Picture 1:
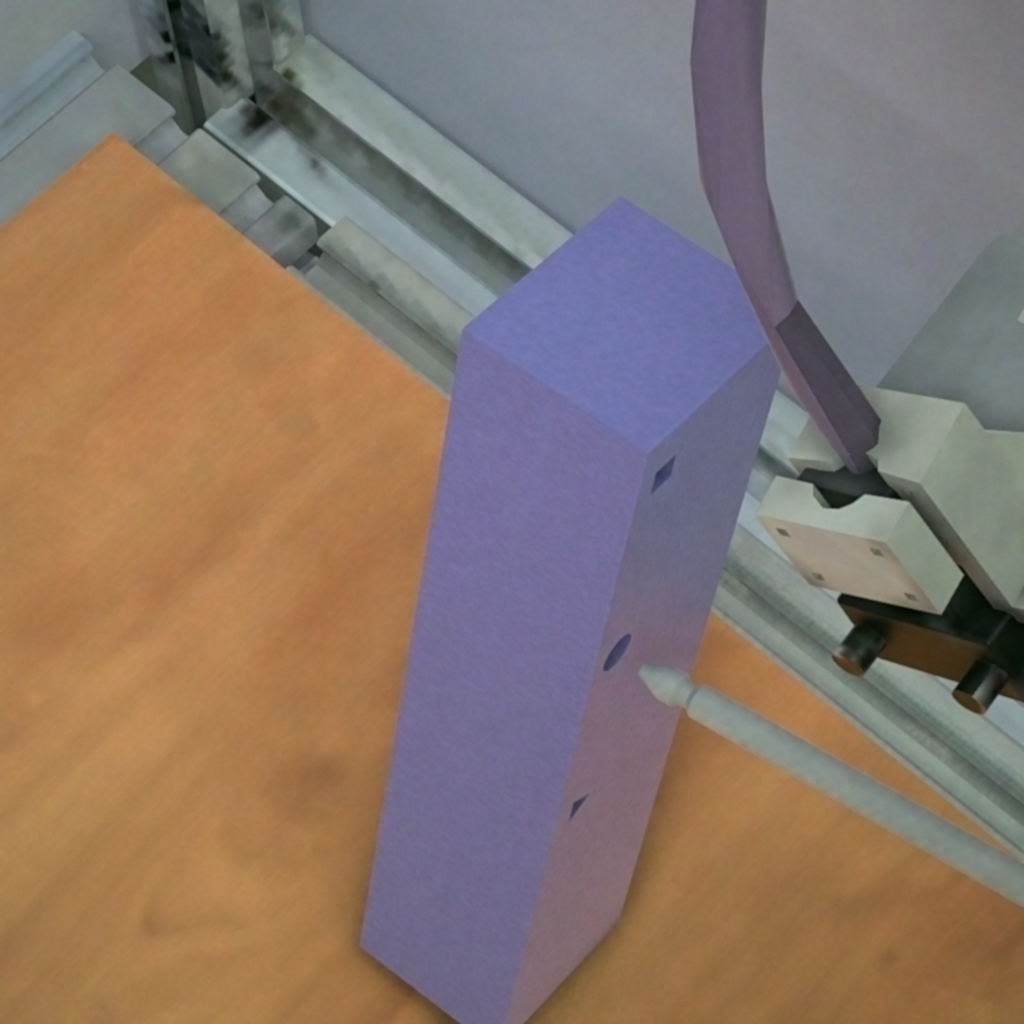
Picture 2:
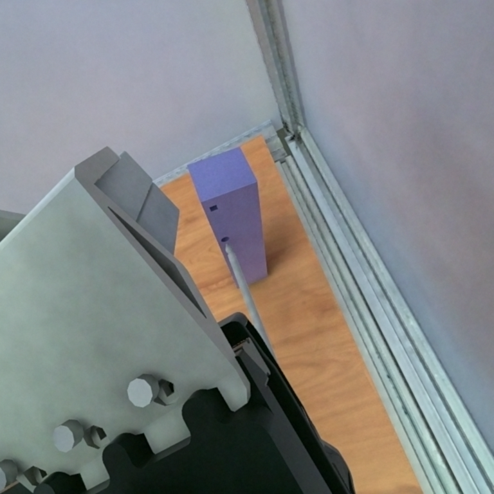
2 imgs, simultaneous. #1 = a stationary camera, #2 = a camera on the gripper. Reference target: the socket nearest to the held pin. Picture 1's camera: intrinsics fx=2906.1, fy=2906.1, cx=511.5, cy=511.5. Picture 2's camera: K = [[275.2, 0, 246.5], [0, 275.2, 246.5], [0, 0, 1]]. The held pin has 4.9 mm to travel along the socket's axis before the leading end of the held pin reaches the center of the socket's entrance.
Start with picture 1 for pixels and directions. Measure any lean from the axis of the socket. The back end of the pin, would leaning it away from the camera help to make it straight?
Yes
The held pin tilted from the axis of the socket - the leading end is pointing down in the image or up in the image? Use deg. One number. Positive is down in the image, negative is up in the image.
5.2
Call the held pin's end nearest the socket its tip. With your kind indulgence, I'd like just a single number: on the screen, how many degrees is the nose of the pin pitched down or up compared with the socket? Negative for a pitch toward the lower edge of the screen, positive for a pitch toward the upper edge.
-5.2°
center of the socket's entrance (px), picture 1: (617, 652)
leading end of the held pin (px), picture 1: (641, 668)
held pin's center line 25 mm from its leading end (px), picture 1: (766, 739)
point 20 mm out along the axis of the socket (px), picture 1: (714, 720)
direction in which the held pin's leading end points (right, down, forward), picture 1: [-0.79, -0.43, 0.44]
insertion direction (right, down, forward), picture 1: [-0.78, -0.54, 0.32]
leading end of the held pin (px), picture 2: (227, 244)
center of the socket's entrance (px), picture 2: (225, 239)
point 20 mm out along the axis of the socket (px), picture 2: (232, 259)
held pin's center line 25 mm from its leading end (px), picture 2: (236, 267)
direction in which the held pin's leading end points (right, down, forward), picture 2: [-0.32, -0.74, 0.59]
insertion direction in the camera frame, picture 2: [-0.35, -0.82, 0.46]
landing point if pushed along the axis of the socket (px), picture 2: (225, 239)
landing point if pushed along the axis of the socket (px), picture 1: (617, 652)
